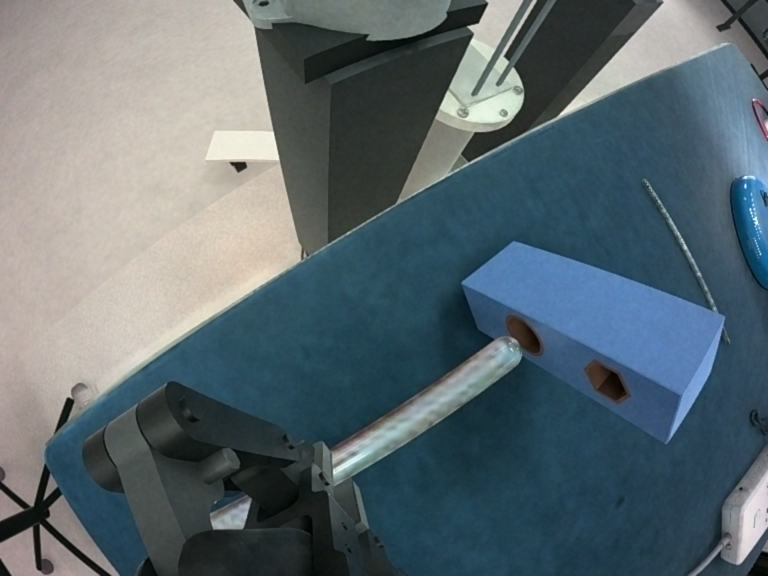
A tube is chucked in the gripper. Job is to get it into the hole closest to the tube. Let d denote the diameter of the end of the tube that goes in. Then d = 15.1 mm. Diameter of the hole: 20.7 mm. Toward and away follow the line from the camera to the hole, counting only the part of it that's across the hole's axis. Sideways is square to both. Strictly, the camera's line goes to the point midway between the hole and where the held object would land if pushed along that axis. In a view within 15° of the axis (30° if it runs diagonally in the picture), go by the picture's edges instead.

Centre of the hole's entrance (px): [524, 336]
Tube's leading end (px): [517, 343]
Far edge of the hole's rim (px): [517, 342]
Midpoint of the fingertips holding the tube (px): [320, 482]
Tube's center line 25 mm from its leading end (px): [474, 375]
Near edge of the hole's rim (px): [531, 329]
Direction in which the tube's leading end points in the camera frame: [0.84, -0.53, 0.12]

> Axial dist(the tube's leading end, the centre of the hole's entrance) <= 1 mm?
No
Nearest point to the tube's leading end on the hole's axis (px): [515, 344]
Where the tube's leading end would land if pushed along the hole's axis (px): [526, 335]
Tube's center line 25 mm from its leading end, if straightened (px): [478, 379]

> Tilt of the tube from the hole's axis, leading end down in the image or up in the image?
Down

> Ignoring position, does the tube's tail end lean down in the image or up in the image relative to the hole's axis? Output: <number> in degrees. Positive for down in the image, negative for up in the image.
-5

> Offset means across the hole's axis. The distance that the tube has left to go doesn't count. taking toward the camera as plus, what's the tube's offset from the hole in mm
+3 mm

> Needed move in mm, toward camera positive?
-3 mm

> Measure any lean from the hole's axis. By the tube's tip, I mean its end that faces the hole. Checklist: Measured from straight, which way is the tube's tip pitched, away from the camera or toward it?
The tip is pitched 5° toward the camera.

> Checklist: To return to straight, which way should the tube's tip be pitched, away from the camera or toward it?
The tip should be pitched 5° away from the camera.
